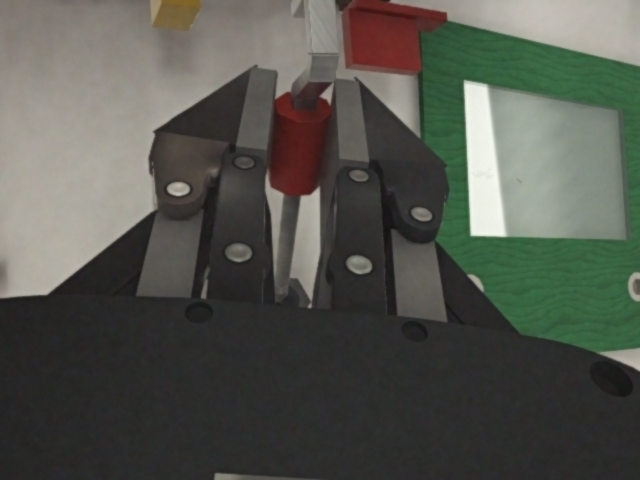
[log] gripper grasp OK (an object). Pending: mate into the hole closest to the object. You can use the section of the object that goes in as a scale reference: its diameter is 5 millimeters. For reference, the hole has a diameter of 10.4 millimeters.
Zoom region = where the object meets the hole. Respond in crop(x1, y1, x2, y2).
crop(230, 220, 330, 320)
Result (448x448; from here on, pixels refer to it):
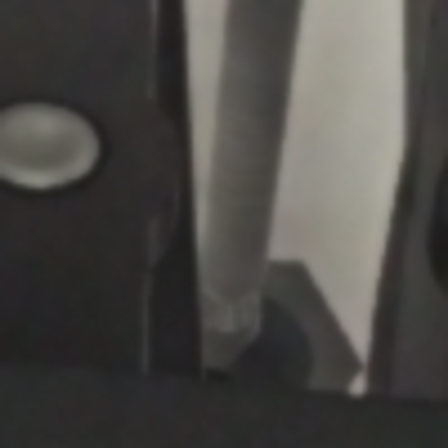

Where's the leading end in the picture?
(220, 355)

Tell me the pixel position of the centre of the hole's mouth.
(245, 359)

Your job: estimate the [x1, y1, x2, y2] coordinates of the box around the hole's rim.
[176, 293, 313, 427]

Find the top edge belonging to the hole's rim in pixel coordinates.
(247, 293)

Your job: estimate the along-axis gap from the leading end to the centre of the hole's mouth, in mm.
1.9 mm

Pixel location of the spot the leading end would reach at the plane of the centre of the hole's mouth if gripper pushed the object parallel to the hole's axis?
(216, 362)

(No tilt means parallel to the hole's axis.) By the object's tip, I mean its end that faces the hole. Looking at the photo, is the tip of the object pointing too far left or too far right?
It's pointing too far right.

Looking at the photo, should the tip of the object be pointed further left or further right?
It should be pointed further left.

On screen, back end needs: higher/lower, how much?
Lower, 24°

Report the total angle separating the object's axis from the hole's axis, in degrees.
25°
